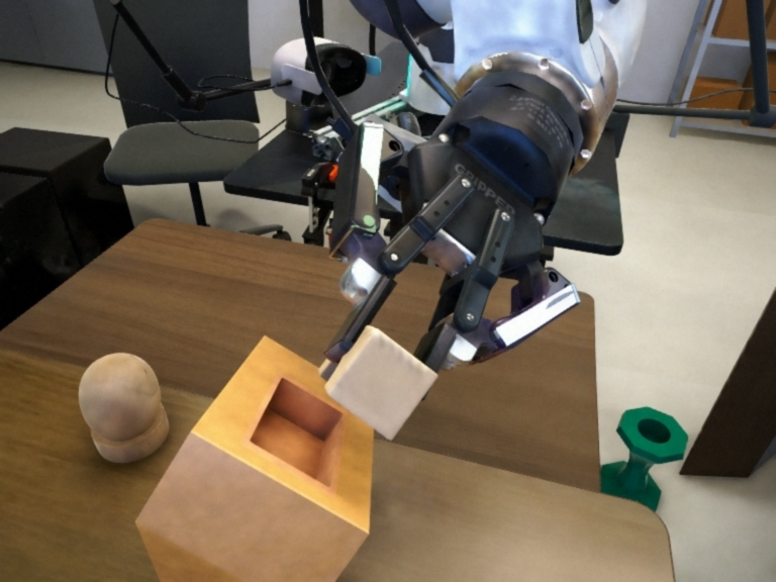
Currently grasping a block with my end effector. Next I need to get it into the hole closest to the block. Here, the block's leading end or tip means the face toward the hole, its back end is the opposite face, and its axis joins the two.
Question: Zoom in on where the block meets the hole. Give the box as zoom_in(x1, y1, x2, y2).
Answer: zoom_in(150, 262, 470, 582)
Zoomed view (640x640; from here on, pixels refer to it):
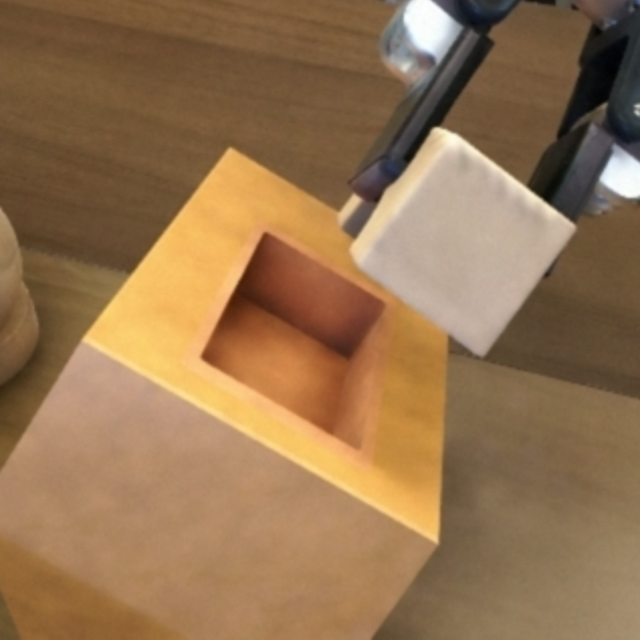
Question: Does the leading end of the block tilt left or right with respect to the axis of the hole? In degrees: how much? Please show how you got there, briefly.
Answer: Leading end at x=399, y=280
20 mm back along its center line: x=458, y=200
If it were straight, that would be at x=452, y=201
The difference has a component of 5.6 px right
At about 4.95 px/mm, that's 5.6 / 4.95 = 1.1 mm
Its back end leans asin(1.1 / 20) = 3° that way, so its leading end points left
=> Left, 3°
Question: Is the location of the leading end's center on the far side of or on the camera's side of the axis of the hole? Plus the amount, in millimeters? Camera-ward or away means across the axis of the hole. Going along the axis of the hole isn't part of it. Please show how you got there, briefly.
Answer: Leading end at x=399, y=280, hole at x=306, y=326
Gap along the axis ≈ 21.7 mm
Pushed straight in, it lands at x=343, y=363
Its miss has a component of 9.6 px towards the camera
Scale that way ≈ 2.15 px/mm
Offset = 9.6 / 2.15 = 4.5 mm
=> Camera's side, 4.5 mm
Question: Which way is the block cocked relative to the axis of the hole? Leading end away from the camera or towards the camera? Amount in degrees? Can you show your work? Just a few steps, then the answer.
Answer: If it were straight, the block would be seen about 69° from end-on
It's seen about 85° from end-on
Its back end leans 85 - 69 = 16° away from the camera, so its leading end points towards the camera
=> Towards, 16°
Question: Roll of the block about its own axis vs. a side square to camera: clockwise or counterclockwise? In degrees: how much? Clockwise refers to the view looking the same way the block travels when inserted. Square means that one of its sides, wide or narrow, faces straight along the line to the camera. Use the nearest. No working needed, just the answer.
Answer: Counterclockwise, 12°
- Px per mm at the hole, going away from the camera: 2.1
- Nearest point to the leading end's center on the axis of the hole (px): x=360, y=244
